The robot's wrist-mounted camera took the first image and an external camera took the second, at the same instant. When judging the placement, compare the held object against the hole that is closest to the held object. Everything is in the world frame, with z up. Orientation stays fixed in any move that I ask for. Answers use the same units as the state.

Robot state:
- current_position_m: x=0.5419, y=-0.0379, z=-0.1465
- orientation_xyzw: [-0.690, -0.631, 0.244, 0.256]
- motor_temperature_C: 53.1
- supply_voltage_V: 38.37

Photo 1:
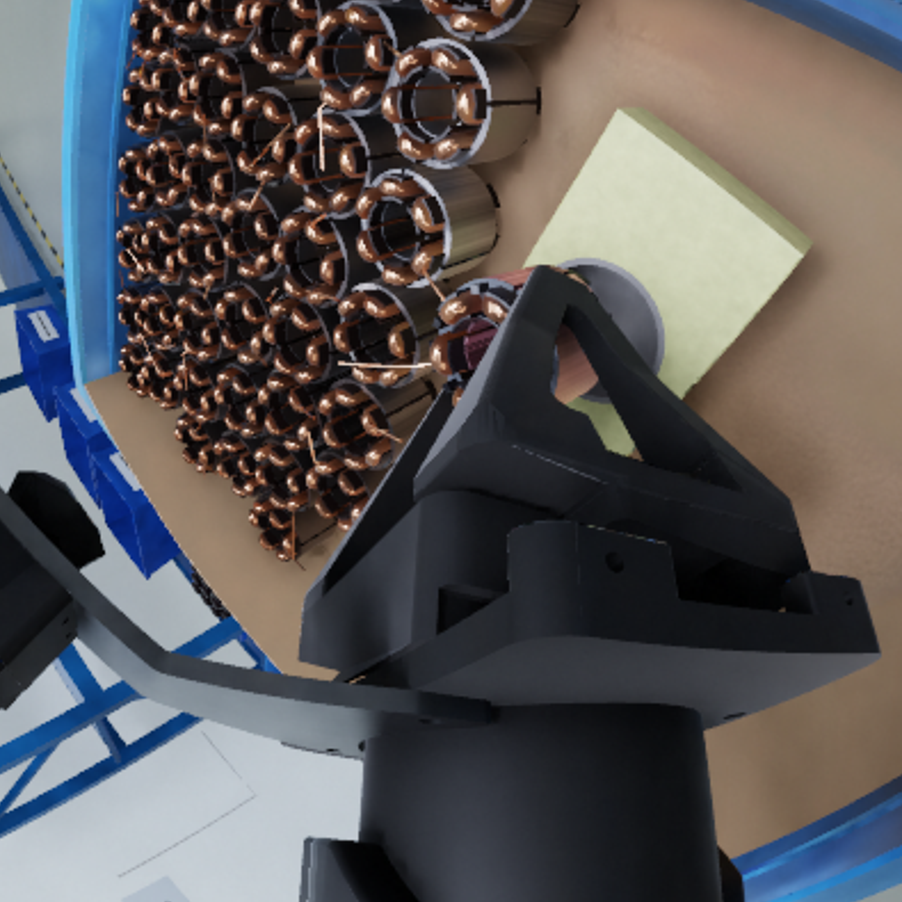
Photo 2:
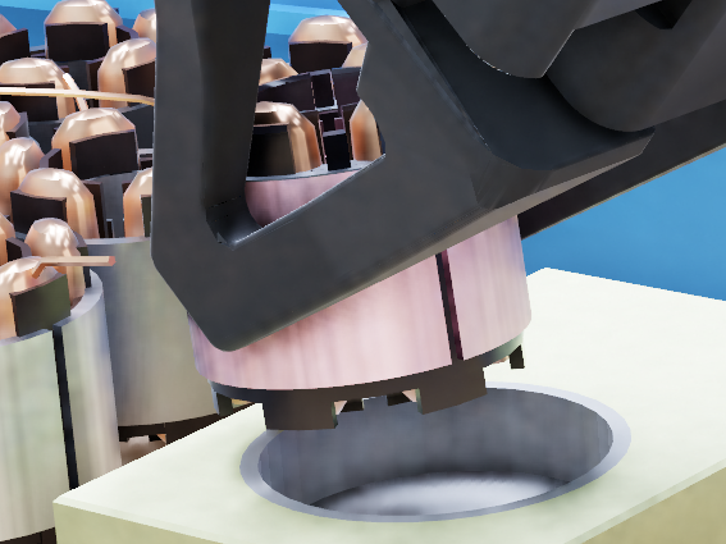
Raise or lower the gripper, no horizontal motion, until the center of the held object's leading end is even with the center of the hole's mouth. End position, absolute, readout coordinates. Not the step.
x=0.5419, y=-0.0379, z=-0.1537
